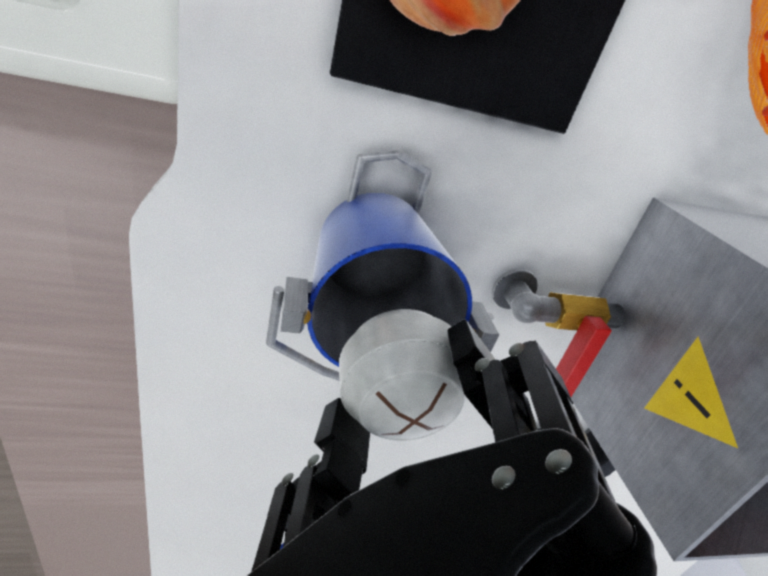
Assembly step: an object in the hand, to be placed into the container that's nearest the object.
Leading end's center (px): [398, 346]
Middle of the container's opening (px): [391, 317]
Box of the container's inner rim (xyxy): [312, 248, 467, 374]
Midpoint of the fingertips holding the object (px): [407, 387]
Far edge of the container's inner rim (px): [404, 371]
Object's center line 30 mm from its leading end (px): [412, 411]
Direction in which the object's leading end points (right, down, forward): [-0.12, -0.59, 0.80]
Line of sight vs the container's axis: 39°
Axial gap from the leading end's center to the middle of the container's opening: 14.4 mm
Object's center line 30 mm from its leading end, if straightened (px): [414, 409]
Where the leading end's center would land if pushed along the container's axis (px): [392, 322]

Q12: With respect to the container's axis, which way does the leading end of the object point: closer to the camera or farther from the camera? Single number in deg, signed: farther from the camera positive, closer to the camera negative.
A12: -2

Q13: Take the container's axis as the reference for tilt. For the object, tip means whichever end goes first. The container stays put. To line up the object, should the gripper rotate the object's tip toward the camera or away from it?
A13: Rotate the tip 2° away from the camera.

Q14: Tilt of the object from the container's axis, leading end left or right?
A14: Right

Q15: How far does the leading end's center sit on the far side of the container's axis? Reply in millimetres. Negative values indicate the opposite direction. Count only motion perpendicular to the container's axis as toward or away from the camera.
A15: +2.7

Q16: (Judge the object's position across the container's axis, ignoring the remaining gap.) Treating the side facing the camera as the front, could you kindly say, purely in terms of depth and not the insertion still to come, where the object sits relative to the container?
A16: Behind it
